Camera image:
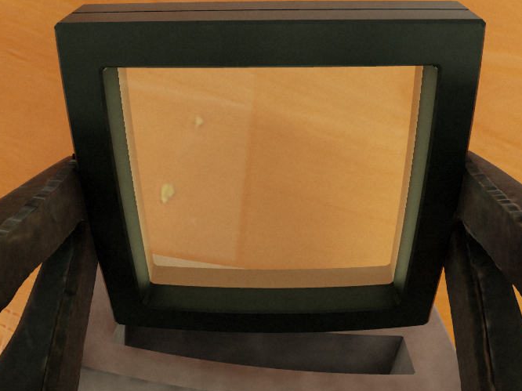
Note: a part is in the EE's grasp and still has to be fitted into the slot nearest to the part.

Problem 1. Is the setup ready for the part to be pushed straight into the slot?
Not yet. Tilt the part's back end 7 degrees right and 11 degrees farther from the camera, pivoting on its leading end. Then guide it straight in.
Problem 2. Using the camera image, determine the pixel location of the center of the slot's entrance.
(265, 346)
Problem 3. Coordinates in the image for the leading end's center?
(271, 312)
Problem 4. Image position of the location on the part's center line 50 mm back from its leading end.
(270, 118)
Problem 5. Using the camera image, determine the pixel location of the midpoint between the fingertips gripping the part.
(271, 182)
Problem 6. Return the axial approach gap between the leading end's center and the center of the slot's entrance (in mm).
11.4 mm
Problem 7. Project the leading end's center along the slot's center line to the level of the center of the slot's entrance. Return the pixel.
(264, 347)
